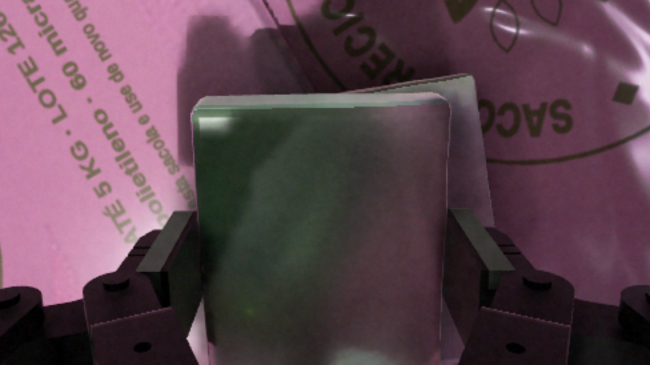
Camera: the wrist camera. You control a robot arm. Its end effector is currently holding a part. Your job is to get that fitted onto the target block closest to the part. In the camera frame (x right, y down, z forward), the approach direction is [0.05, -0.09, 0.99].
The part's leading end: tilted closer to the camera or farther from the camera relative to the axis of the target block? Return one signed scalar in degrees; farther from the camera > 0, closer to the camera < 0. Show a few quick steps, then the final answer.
If it were straight, the part would be seen about 15° from end-on
It's seen about 24° from end-on
Its tail end leans 24 - 15 = 9° farther from the camera, so its leading end points closer to the camera
Final answer: -9
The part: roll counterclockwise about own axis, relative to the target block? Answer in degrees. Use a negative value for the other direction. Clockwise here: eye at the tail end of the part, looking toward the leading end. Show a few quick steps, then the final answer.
Across its leading end, its midline runs from (208, 226) to (434, 224)
Matched to the target block, that would run from (210, 241) to (434, 209)
So it's rolled about 8° clockwise
Final answer: -8
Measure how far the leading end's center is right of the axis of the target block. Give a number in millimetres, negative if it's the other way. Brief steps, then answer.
Leading end at (320, 225), target block at (394, 233)
Gap along the axis ≈ 8.0 mm
Pushed straight on, it lands at (320, 218)
Its miss has a component of 67.7 px left
Scale that way ≈ 3.61 px/mm
Offset = 67.7 / 3.61 = 18.8 mm
Final answer: -18.8
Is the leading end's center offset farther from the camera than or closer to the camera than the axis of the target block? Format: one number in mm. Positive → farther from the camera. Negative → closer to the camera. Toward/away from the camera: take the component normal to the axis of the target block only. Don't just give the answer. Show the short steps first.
Leading end at (320, 225), target block at (394, 233)
Gap along the axis ≈ 8.0 mm
Pushed straight on, it lands at (320, 218)
Its miss has a component of 33.7 px closer to the camera
Scale that way ≈ 3.54 px/mm
Offset = 33.7 / 3.54 = 9.5 mm
Final answer: -9.5
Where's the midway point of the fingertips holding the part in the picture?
(320, 247)
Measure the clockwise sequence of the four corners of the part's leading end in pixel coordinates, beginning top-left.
(198, 95), (439, 90), (430, 343), (216, 343)
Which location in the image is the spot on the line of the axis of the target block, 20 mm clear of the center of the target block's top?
(405, 256)
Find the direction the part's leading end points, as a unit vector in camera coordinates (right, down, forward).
[0.05, -0.25, 0.97]
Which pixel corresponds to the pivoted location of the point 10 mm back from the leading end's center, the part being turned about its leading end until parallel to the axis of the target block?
(320, 236)
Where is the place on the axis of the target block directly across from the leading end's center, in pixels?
(398, 241)
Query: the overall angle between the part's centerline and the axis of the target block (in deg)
9°
